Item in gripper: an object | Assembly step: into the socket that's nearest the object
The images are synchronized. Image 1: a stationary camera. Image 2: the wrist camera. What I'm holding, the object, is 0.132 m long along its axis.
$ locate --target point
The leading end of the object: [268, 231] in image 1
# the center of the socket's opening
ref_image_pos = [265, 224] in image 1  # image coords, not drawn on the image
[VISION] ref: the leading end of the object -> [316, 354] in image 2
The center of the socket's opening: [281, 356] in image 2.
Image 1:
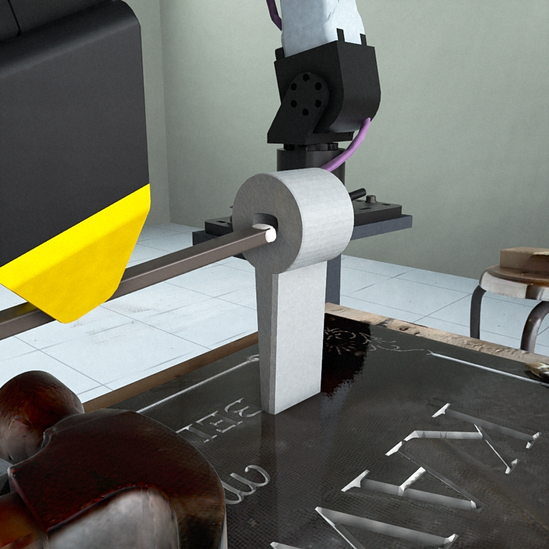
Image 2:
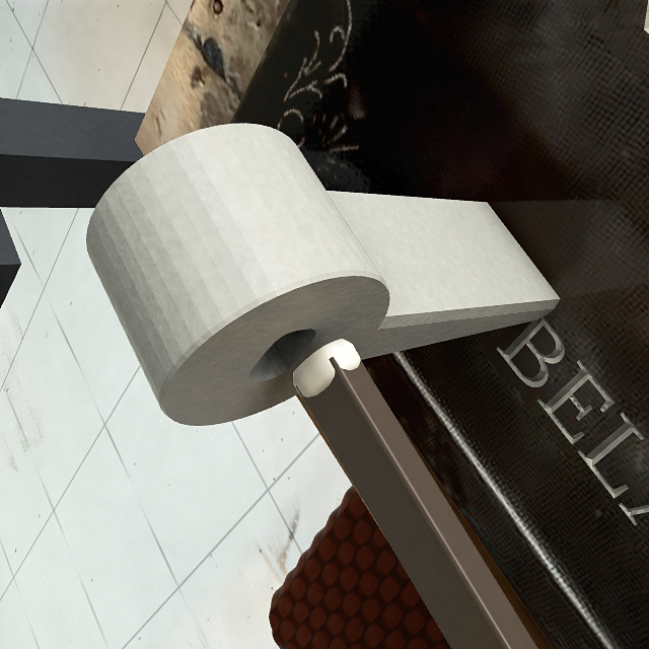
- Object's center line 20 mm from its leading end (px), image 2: [402, 497]
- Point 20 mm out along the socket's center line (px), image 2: [358, 494]
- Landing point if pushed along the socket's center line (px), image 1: [275, 230]

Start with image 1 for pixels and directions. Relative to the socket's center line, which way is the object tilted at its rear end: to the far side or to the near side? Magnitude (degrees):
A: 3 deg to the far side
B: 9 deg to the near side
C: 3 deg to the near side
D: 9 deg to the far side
D

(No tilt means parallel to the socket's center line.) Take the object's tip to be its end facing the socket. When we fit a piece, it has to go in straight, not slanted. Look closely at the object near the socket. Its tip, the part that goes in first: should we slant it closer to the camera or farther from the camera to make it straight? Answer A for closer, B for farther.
B
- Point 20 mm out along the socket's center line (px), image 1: [217, 233]

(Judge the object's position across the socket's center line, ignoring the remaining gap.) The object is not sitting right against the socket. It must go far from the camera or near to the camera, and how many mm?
Far from the camera, by 3.9 mm.

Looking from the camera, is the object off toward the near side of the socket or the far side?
Near side
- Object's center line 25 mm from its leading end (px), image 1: [200, 255]
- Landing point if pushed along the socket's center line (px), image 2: [305, 335]

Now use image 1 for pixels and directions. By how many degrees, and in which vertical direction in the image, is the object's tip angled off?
7° up

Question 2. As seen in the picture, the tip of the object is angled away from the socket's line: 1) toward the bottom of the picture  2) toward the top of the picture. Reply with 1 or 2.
2

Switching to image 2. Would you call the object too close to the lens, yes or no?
Yes

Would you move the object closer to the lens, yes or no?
No
